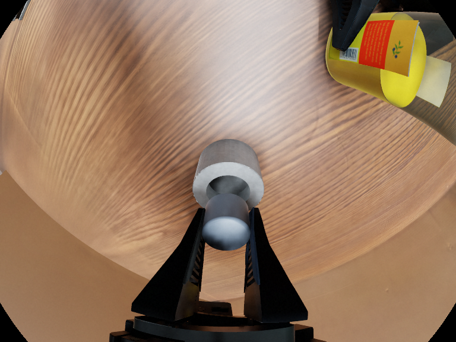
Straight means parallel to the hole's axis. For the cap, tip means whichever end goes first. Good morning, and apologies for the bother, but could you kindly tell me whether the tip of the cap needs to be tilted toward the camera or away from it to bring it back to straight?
Toward
